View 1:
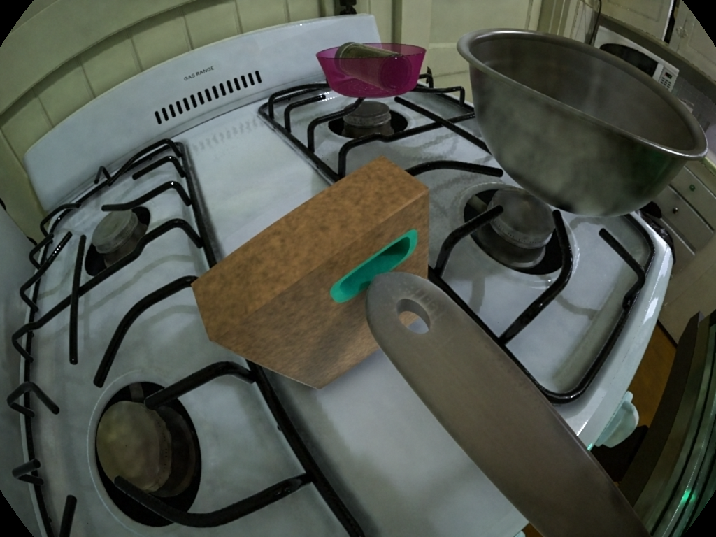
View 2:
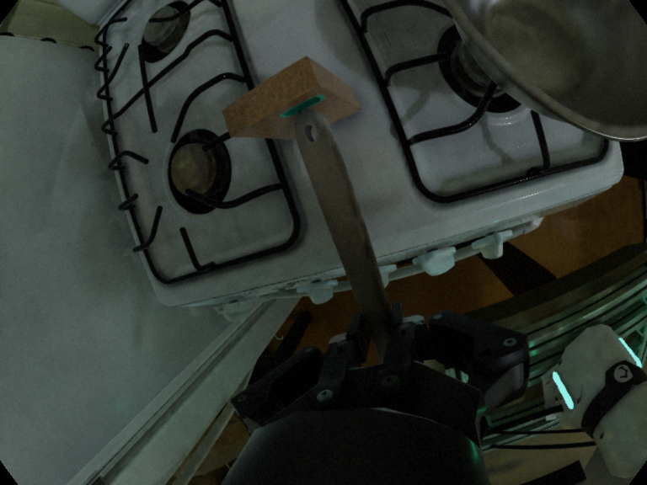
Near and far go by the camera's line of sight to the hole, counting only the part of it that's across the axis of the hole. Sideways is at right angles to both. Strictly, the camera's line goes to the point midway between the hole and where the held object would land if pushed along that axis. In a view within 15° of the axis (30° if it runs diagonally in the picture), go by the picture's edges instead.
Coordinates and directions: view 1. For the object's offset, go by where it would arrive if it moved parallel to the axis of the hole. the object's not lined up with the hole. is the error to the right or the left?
to the left

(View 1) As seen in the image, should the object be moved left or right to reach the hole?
Right

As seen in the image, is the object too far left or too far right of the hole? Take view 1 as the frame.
Too far left

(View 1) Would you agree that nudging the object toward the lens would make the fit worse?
No
